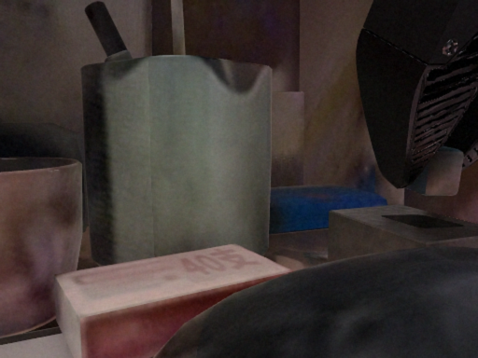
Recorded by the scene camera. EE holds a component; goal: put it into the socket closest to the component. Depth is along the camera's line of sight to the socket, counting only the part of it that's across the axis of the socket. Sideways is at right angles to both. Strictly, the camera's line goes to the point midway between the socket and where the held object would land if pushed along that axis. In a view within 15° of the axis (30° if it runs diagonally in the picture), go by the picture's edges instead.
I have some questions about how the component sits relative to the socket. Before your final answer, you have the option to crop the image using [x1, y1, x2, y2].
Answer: [318, 120, 478, 280]
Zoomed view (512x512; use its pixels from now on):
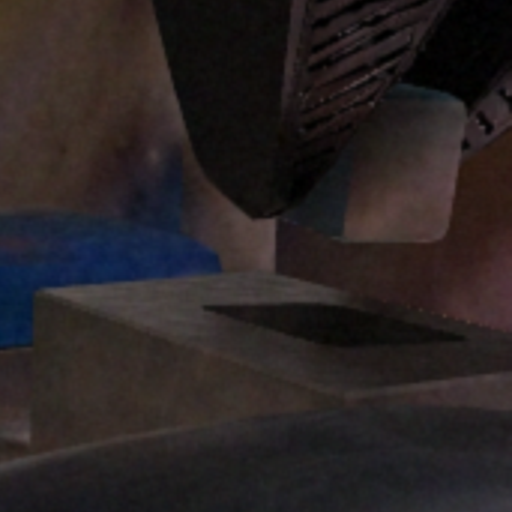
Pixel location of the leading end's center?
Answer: [332, 224]
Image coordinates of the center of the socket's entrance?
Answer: [328, 322]
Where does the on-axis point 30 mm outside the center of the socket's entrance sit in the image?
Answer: [340, 47]
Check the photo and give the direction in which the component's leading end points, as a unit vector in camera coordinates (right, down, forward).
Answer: [-0.05, 0.97, 0.23]
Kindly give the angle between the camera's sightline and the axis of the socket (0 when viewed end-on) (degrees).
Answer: 78
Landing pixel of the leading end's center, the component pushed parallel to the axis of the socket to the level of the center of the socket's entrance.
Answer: [328, 322]
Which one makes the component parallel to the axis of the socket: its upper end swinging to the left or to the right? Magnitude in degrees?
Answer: 5° left
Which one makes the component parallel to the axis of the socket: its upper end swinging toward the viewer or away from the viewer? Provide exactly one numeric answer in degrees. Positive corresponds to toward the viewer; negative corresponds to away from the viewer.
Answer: -4
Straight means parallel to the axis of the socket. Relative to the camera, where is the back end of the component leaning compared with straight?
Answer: Toward the camera
